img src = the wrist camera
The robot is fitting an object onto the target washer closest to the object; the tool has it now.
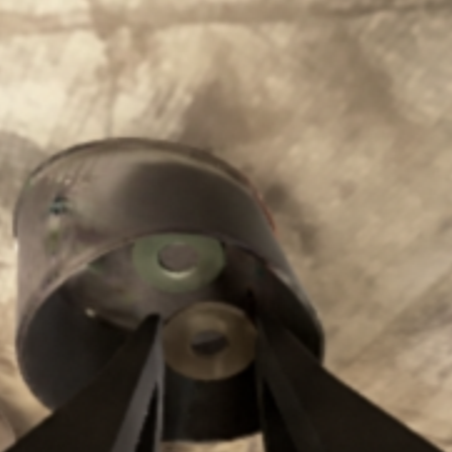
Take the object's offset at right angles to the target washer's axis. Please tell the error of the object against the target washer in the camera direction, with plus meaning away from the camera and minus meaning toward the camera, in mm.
+1.9 mm
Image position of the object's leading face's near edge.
(209, 301)
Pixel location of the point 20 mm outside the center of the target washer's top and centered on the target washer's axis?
(177, 313)
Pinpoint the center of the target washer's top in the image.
(179, 259)
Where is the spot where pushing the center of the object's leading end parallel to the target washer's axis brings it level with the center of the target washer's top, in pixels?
(206, 264)
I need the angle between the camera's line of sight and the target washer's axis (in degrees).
42°
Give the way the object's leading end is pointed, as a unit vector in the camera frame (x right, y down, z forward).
[-0.02, -0.49, 0.87]
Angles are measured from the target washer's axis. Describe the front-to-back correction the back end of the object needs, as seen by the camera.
Leaning away from the camera
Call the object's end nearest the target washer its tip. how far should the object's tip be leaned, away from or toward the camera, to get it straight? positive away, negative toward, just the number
-6°
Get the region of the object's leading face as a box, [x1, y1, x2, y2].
[159, 301, 258, 373]
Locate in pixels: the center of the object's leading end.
(208, 339)
